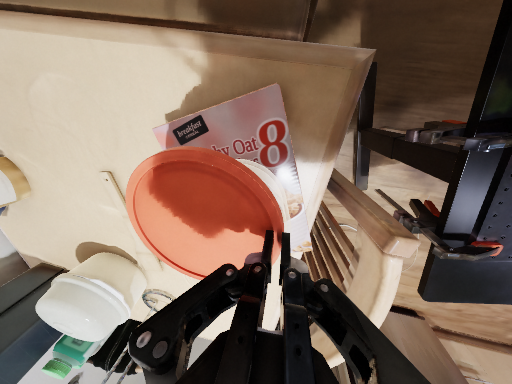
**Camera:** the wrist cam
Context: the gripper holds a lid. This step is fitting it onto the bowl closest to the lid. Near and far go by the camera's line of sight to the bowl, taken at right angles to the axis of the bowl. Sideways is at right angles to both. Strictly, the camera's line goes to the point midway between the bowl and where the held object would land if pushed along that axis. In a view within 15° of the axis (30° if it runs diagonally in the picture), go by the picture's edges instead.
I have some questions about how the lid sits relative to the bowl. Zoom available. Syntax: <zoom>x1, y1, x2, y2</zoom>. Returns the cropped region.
<zoom>100, 90, 360, 350</zoom>
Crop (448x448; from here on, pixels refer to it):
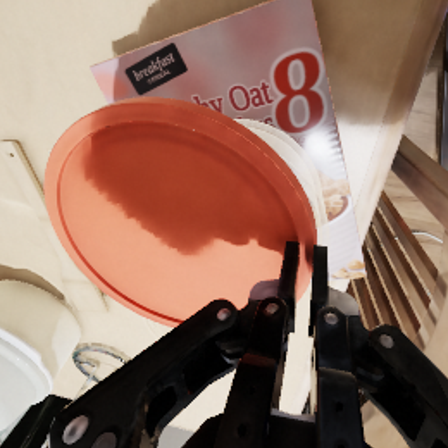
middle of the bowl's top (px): [222, 238]
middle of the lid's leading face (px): [181, 233]
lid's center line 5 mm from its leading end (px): [177, 239]
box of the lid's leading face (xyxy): [55, 97, 317, 323]
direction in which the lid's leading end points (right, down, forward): [0.17, -0.45, 0.88]
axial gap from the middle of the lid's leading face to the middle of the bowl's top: 28 mm
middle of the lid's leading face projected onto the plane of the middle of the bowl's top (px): [198, 207]
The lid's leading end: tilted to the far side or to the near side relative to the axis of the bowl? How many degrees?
1° to the near side
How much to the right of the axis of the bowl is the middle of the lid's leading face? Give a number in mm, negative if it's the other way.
-25
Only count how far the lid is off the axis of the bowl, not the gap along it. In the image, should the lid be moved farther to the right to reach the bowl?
Yes
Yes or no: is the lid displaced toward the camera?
Yes
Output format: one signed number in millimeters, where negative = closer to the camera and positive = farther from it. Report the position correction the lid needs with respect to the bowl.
14
